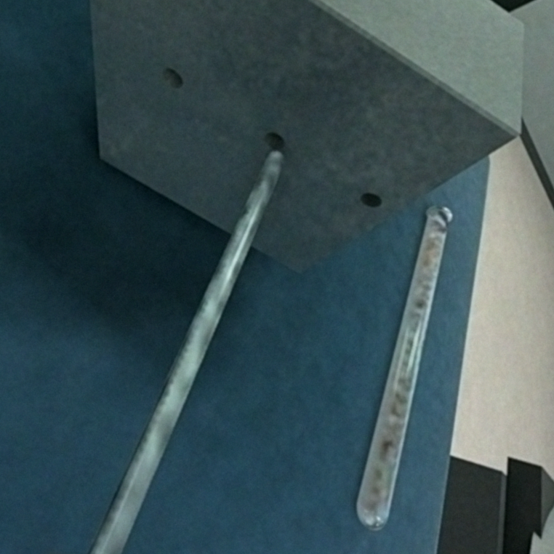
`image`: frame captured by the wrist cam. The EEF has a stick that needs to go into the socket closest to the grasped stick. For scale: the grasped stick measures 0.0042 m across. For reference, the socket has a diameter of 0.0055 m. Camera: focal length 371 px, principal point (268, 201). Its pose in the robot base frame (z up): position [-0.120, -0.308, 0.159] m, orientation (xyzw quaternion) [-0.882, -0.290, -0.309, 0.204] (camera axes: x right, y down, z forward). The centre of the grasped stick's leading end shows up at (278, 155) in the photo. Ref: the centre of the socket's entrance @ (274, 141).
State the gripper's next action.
Swing the stick's back end 4° left, pivoting on its leading end. Move the stick 2.4 mm left and 1.4 mm to the near side. Then slide it straight in.
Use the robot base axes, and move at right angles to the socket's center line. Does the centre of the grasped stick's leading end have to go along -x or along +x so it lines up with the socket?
-x
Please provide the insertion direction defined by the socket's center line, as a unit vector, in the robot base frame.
[0.00, 1.00, 0.00]
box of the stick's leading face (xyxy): [270, 149, 286, 161]
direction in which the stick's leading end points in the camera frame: [0.33, -0.79, 0.52]
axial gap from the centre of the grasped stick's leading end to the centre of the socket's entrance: 2.3 mm
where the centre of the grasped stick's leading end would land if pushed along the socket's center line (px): (281, 149)
